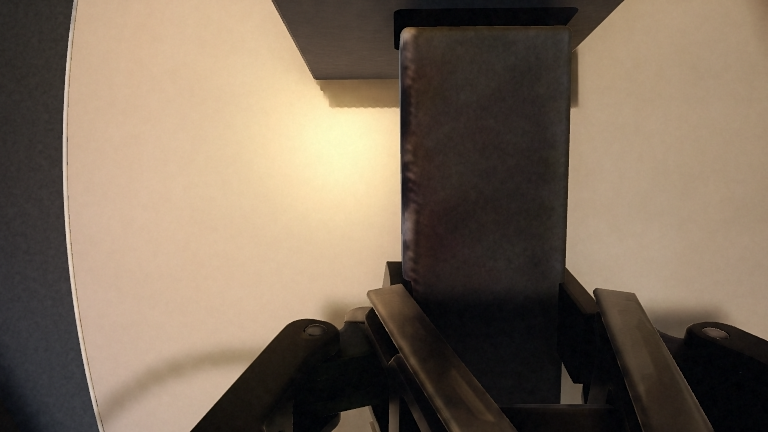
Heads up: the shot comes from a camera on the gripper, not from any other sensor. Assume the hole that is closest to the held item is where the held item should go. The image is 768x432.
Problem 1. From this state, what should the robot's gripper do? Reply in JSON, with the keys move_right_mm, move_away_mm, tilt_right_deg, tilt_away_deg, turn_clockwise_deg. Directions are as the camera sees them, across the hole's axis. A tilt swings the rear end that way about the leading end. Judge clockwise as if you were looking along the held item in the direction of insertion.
{"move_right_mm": -0.3, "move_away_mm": 2.0, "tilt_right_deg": 1, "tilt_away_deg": -8, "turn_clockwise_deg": 0}
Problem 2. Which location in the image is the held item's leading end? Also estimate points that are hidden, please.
x=478, y=36
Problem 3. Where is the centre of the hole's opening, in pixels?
x=477, y=30
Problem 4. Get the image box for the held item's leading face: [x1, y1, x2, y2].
[399, 22, 574, 47]
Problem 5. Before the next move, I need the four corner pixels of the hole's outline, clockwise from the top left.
x=393, y=9, x=582, y=6, x=546, y=48, x=393, y=50
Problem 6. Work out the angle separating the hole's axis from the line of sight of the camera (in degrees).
67.1°
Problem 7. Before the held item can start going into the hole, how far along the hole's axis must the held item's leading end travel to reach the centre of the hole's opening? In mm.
2.5 mm
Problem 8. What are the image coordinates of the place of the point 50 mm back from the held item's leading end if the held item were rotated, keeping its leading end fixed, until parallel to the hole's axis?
x=480, y=194
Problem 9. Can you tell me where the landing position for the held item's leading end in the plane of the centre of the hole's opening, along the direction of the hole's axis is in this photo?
x=478, y=28
